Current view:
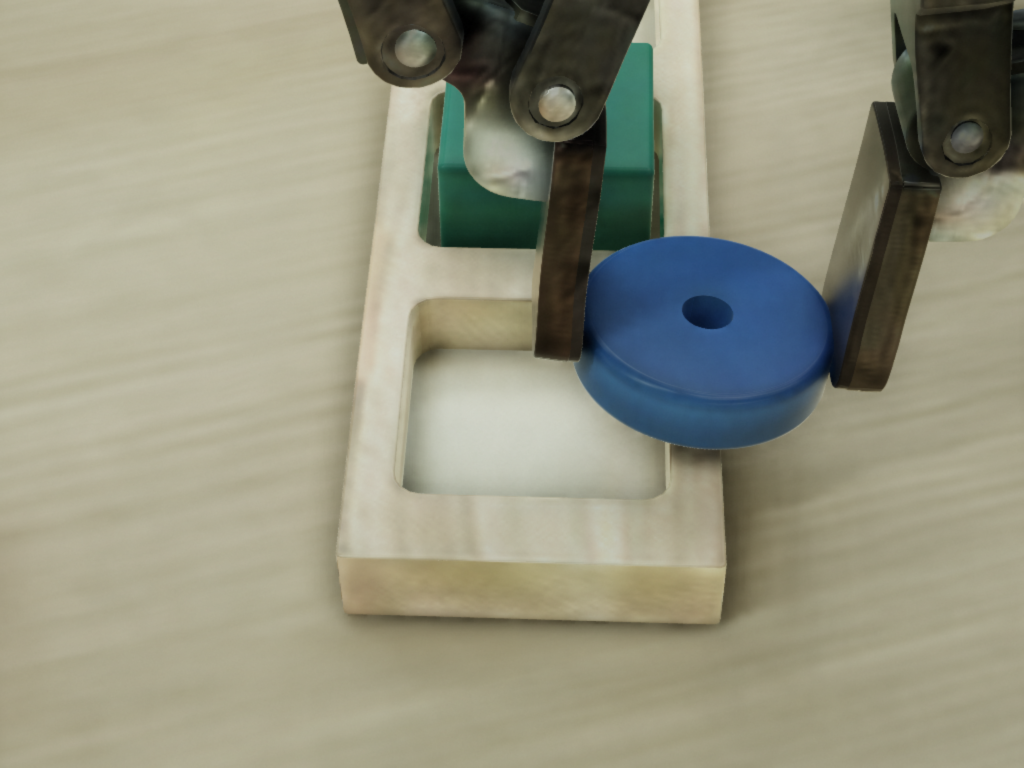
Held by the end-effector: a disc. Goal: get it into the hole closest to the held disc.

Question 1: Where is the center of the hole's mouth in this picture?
(535, 393)
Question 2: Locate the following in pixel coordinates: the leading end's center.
(697, 365)
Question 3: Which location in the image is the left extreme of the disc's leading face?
(570, 350)
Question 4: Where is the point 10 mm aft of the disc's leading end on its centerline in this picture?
(707, 313)
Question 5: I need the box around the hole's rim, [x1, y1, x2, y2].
[390, 296, 671, 499]
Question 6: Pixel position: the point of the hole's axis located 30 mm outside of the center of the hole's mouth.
(535, 246)
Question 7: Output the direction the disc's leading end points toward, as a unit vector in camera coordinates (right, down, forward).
[-0.08, 0.74, 0.67]
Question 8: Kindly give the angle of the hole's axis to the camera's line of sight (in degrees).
42 deg
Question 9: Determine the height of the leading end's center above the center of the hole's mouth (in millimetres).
4 mm
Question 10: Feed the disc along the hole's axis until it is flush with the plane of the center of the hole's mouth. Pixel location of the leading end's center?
(695, 382)
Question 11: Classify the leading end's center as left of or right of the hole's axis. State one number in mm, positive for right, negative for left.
+24
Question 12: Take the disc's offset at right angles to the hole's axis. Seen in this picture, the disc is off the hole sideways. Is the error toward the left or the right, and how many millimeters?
Toward the right, 24 mm
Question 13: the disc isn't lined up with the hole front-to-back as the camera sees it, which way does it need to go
forward, toward the camera
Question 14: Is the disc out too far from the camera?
Yes
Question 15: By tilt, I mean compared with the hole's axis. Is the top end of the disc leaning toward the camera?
No
